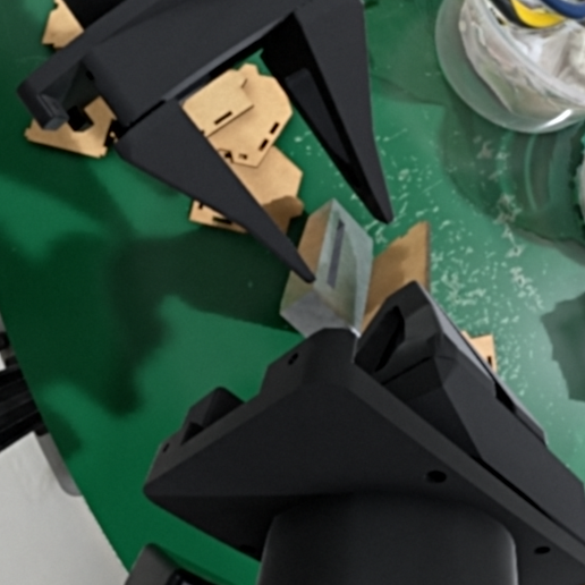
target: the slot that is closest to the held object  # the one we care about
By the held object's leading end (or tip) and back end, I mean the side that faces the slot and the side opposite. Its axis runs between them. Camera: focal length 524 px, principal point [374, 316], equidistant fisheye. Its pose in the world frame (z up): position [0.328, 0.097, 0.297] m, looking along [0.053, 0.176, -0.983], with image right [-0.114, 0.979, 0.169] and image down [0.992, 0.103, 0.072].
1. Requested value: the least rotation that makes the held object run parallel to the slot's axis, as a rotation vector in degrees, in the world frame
[-5, -4, -1]
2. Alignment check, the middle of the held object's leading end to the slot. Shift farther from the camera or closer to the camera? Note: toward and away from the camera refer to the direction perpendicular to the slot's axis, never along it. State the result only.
Farther
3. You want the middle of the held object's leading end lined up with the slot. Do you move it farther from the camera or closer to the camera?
Farther
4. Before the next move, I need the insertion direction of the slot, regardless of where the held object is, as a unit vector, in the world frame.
[0.61, -0.64, -0.47]
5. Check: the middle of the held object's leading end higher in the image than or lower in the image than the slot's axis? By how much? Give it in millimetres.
Lower, 24.2 mm
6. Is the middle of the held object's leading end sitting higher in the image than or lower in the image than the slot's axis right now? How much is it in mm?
Lower, 24.2 mm
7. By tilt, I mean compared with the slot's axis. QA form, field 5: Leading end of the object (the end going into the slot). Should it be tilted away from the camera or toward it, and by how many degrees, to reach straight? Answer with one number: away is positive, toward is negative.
-6.5°
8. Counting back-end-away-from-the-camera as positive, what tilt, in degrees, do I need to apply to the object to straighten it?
6.5 degrees
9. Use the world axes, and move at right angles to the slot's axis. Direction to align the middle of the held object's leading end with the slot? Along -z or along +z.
-z
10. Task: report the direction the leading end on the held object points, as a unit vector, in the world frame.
[0.59, -0.58, -0.57]
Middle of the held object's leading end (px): [369, 297]
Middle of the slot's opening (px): [336, 250]
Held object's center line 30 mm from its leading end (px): [426, 257]
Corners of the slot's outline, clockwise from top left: [339, 217], [345, 224], [334, 290], [326, 282]
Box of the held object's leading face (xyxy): [359, 259, 377, 343]
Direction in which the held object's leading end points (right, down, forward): [-0.73, 0.48, 0.49]
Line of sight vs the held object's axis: 61.7 degrees
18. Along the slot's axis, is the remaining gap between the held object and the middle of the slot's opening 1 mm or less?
No
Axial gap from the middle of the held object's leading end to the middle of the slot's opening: 6.5 mm
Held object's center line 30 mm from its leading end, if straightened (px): [428, 257]
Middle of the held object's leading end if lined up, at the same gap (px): [348, 241]
